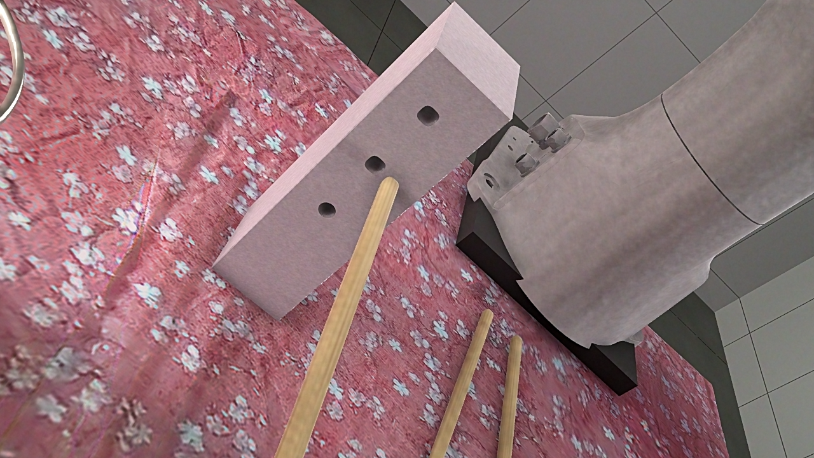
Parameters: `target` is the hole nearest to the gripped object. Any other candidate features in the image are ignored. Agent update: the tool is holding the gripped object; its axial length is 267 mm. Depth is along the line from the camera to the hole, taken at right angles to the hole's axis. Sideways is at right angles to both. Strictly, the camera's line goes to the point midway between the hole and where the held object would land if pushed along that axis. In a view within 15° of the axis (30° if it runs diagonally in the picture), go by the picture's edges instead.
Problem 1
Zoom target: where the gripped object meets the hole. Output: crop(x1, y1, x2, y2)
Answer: crop(330, 140, 430, 240)
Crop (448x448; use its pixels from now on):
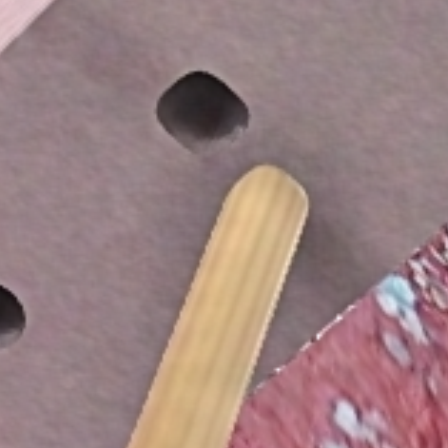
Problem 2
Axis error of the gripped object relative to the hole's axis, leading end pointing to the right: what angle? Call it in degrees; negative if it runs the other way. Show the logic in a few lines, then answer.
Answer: Leading end at (272,190)
30 mm back along its center line: (210,357)
If it were straight, that would be at (207,360)
The difference has a component of 2.0 px to the right
At about 11.83 px/mm, that's 2.0 / 11.83 = 0.2 mm
Its back end leans asin(0.2 / 30) = 0° that way
So: 0
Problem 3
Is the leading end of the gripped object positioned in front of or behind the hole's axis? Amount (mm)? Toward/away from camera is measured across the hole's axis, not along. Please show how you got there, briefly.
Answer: Leading end at (272,190), hole at (202,113)
Gap along the axis ≈ 4.0 mm
Pushed straight in, it lands at (280,169)
Its miss has a component of 21.9 px away from the viewer
Scale that way ≈ 9.4 px/mm
Offset = 21.9 / 9.4 = 2.3 mm
So: Behind, 2.3 mm
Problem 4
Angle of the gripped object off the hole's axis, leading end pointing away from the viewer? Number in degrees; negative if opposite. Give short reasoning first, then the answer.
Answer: If it were straight, the gripped object would be seen about 31° from end-on
It's seen about 30° from end-on
Its back end leans 31 - 30 = 1° toward the viewer, so its leading end points away from the viewer
So: 1
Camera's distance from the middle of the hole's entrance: 34.6 cm
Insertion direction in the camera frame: [0.17, -0.53, 0.83]
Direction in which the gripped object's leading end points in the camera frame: [0.16, -0.52, 0.84]
